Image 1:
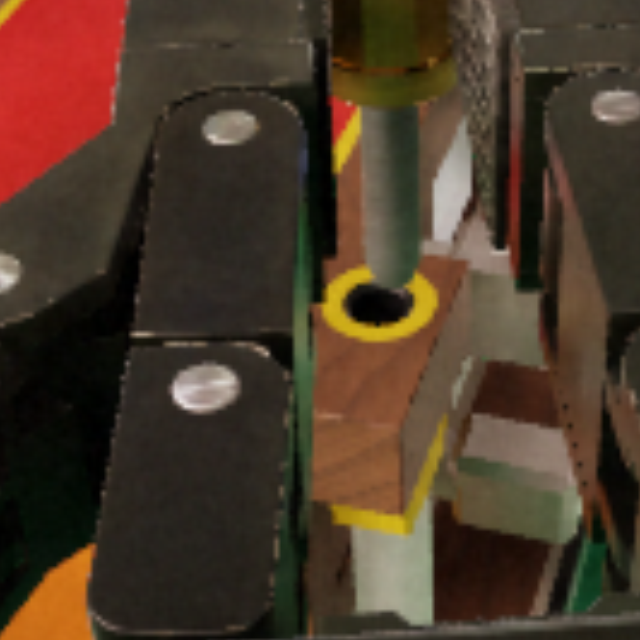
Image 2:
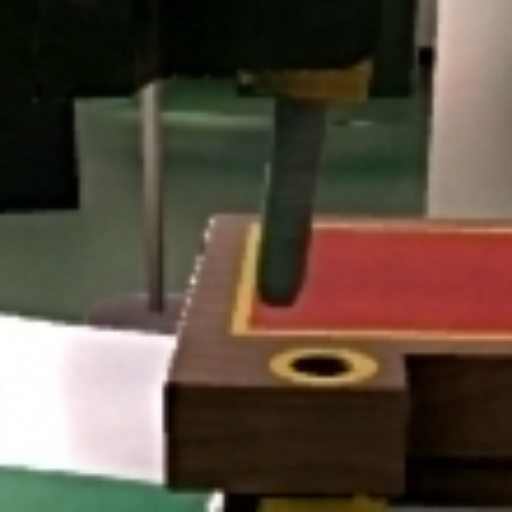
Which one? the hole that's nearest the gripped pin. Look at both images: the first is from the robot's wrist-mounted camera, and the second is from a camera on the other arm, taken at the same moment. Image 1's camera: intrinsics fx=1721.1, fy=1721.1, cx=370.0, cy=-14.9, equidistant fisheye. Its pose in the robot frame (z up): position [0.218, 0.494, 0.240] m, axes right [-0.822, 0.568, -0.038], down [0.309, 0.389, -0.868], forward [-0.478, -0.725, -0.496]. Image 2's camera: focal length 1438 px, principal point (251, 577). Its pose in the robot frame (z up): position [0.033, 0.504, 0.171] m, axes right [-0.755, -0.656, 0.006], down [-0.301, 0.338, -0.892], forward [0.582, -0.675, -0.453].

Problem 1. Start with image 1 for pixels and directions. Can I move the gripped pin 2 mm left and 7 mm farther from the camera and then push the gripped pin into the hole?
Not yet. Swing the gripped pin's tail end 7 degrees closer to the camera, pivoting on its bottom. Then make that move, and slide it straight in.
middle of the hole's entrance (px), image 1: (378, 302)
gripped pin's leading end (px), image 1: (393, 280)
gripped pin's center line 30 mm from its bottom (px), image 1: (386, 23)
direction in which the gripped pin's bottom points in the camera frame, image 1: [0.03, 0.92, 0.39]
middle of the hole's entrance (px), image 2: (323, 365)
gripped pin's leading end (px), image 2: (276, 304)
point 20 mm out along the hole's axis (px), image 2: (328, 199)
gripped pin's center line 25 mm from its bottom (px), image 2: (305, 82)
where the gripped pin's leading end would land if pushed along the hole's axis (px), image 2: (275, 374)
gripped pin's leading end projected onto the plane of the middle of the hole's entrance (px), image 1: (395, 340)
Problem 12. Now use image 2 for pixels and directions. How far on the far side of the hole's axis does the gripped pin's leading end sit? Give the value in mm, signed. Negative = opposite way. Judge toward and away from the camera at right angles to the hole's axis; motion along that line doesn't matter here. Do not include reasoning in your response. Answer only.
-4
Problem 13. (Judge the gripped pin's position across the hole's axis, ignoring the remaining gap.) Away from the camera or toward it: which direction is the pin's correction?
Away from the camera.
